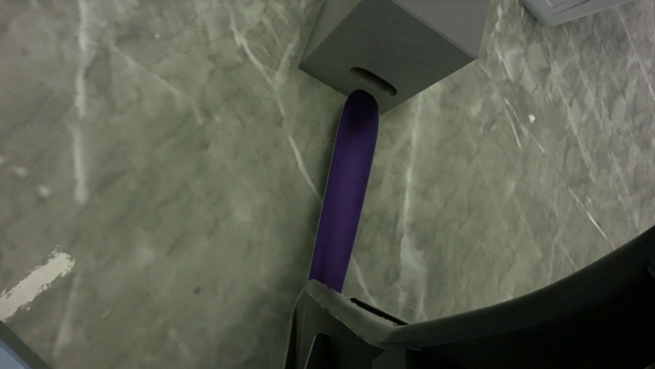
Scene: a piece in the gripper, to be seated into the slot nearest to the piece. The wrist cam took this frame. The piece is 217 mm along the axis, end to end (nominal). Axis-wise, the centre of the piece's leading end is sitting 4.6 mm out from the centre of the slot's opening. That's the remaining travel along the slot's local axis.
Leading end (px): [365, 93]
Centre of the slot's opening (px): [373, 81]
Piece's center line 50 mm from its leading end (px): [342, 200]
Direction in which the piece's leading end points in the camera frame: [0.21, -0.87, 0.45]
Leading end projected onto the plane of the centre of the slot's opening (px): [368, 84]
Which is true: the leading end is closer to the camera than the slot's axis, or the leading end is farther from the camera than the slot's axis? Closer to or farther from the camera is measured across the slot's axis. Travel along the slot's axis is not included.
Farther
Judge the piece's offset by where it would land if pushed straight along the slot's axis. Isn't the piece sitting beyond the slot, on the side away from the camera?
Yes
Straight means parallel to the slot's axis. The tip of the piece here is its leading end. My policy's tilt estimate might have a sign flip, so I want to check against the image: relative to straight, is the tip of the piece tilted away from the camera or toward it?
The tip is tilted away from the camera.
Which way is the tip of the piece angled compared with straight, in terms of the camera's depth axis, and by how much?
Away from the camera, 6°
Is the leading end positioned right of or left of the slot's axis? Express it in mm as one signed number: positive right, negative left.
-2
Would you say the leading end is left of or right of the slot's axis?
Left
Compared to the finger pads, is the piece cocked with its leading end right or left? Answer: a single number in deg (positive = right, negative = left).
1
